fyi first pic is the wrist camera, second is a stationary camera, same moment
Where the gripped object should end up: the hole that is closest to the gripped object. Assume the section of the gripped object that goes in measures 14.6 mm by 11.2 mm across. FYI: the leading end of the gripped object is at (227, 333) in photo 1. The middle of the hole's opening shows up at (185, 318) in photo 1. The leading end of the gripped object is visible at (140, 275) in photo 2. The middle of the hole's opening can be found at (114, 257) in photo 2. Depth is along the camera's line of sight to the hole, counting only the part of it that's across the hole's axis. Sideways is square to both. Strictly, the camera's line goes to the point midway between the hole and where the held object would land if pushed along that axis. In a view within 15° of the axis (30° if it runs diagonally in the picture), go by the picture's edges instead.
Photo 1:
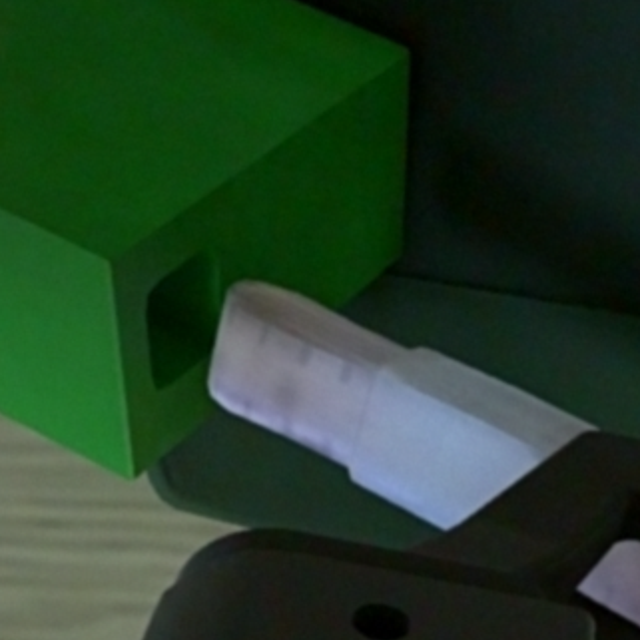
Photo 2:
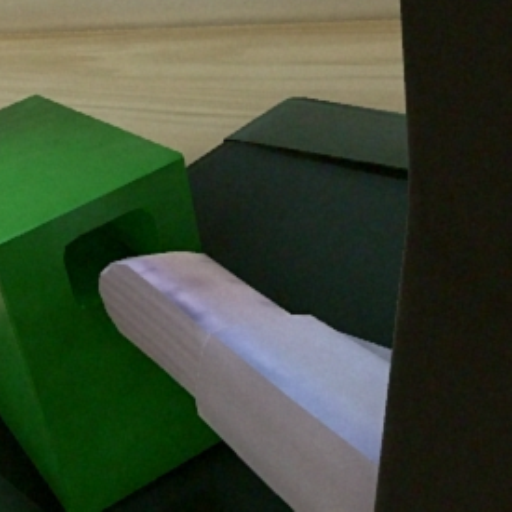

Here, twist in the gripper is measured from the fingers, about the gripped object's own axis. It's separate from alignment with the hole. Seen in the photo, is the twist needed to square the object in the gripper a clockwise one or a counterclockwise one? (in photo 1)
It's a counterclockwise twist.

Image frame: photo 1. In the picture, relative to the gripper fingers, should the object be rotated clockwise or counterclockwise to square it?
It should be rotated counterclockwise.

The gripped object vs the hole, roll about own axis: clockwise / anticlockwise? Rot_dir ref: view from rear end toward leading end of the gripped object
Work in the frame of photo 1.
Clockwise

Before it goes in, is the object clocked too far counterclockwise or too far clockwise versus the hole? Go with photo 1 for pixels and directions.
clockwise

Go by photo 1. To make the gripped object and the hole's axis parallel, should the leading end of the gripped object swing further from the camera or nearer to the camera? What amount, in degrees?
Further, 2 degrees

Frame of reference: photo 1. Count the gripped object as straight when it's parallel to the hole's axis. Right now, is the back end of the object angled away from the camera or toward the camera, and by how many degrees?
Away from the camera, 2 degrees
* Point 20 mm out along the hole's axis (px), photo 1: (333, 391)
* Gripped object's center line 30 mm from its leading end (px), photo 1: (459, 447)
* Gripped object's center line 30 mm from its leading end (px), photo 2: (320, 416)
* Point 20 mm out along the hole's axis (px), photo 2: (212, 326)
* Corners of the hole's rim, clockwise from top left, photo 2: (59, 245), (150, 200), (165, 269), (78, 313)
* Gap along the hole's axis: 5 mm
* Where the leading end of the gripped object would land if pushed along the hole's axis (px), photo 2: (117, 259)
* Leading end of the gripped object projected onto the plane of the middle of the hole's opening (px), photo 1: (187, 314)
